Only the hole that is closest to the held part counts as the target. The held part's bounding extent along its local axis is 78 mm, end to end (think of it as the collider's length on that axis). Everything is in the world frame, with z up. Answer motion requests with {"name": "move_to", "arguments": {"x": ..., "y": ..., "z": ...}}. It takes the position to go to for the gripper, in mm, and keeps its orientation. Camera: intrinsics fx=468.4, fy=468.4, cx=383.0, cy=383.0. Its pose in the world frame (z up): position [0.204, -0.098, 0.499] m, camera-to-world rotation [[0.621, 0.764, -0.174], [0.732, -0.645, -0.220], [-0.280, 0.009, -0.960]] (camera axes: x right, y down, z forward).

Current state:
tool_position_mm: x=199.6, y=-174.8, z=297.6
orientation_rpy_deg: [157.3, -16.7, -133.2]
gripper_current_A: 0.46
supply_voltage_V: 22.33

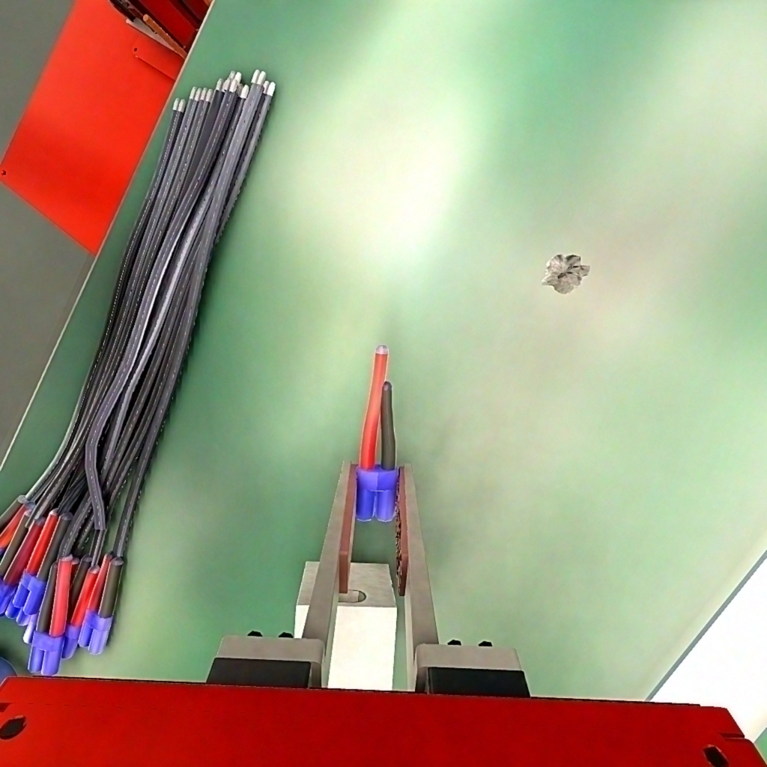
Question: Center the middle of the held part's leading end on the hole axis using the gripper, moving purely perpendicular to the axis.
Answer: {"name": "move_to", "arguments": {"x": 192.5, "y": -182.1, "z": 305.2}}

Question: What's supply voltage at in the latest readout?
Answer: 22.33 V
